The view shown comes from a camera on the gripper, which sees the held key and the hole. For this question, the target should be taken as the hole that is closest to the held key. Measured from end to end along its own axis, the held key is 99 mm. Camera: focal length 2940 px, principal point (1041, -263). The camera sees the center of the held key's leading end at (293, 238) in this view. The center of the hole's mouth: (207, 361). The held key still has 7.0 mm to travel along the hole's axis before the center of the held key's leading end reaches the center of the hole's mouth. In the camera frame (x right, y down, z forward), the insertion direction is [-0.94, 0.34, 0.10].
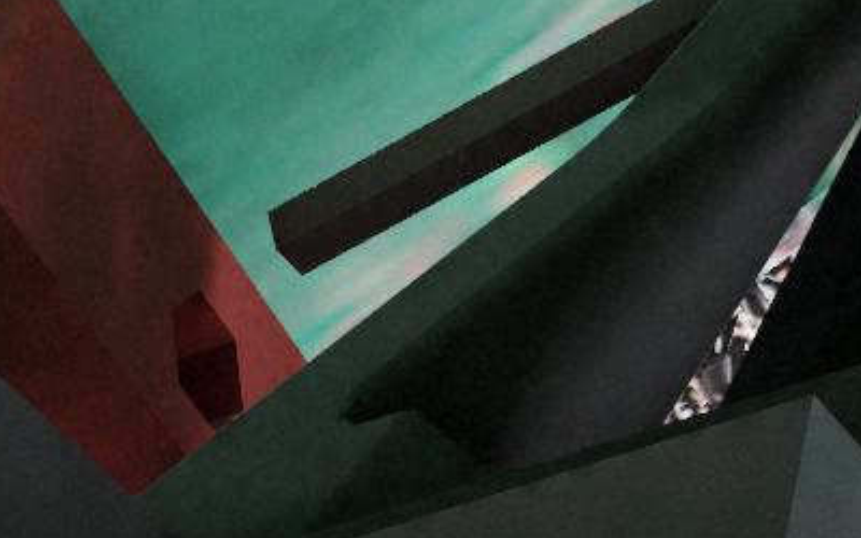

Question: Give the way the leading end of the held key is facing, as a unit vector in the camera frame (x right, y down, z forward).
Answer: [-0.86, 0.48, 0.18]
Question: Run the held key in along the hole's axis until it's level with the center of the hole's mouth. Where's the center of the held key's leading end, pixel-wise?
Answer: (195, 273)
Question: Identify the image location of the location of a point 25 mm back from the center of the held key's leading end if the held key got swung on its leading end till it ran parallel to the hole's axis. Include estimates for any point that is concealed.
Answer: (648, 114)
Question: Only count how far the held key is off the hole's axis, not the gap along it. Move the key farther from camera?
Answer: No
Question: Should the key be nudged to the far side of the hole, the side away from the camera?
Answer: No
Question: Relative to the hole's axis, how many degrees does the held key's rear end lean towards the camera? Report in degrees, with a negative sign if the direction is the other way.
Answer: 6
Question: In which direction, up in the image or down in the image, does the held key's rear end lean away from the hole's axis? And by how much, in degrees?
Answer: up, 9°
